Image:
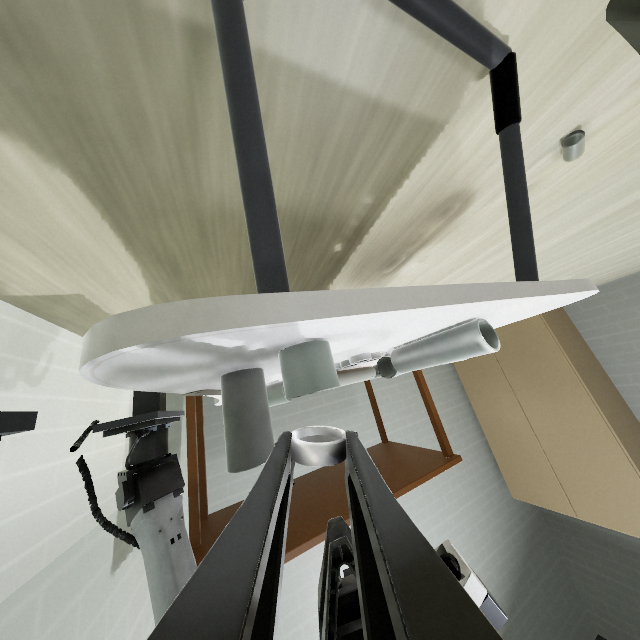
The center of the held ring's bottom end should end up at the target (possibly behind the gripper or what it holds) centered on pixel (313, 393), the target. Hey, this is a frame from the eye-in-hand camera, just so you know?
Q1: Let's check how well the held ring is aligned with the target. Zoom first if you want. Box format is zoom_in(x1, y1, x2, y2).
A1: zoom_in(240, 360, 360, 480)
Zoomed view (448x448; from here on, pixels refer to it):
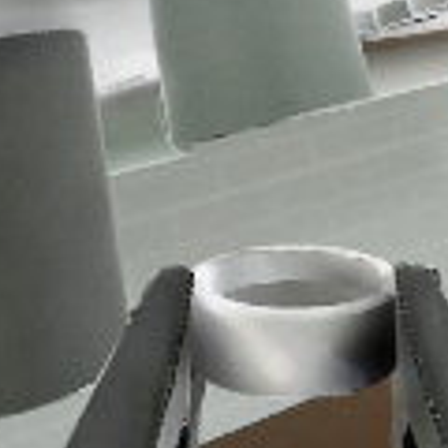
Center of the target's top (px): (274, 123)
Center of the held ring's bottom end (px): (293, 275)
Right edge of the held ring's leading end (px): (400, 272)
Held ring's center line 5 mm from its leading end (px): (293, 320)
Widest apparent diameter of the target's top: 211 px
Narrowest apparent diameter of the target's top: 4 px
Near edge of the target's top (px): (275, 124)
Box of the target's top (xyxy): [171, 98, 375, 150]
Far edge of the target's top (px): (273, 123)
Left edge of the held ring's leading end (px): (184, 277)
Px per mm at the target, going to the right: 8.0
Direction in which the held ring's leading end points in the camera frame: [0.00, -0.98, 0.22]
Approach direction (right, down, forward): [-0.23, -0.92, 0.31]
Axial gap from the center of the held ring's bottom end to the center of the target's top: 17.4 mm
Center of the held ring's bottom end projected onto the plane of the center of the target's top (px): (262, 126)
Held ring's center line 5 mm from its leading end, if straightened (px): (303, 321)

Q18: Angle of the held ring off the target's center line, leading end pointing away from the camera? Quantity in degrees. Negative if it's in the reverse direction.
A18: -7

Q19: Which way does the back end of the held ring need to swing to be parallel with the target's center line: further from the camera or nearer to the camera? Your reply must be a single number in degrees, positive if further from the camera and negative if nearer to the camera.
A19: -7

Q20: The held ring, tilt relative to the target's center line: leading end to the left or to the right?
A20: Right

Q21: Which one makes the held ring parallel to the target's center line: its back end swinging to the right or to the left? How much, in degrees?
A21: Right, 13 deg
